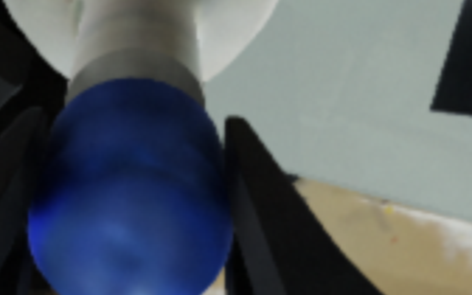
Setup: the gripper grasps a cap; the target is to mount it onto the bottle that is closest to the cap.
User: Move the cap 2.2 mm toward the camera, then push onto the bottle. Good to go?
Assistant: Not yet. Swing the cap's back end 6° away from the camera, pivoting on its leading end. Then make that move, and slide it straight on.
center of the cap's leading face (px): (134, 158)
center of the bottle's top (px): (135, 109)
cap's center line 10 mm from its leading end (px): (131, 211)
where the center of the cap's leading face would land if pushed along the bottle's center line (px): (135, 119)
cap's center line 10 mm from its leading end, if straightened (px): (131, 217)
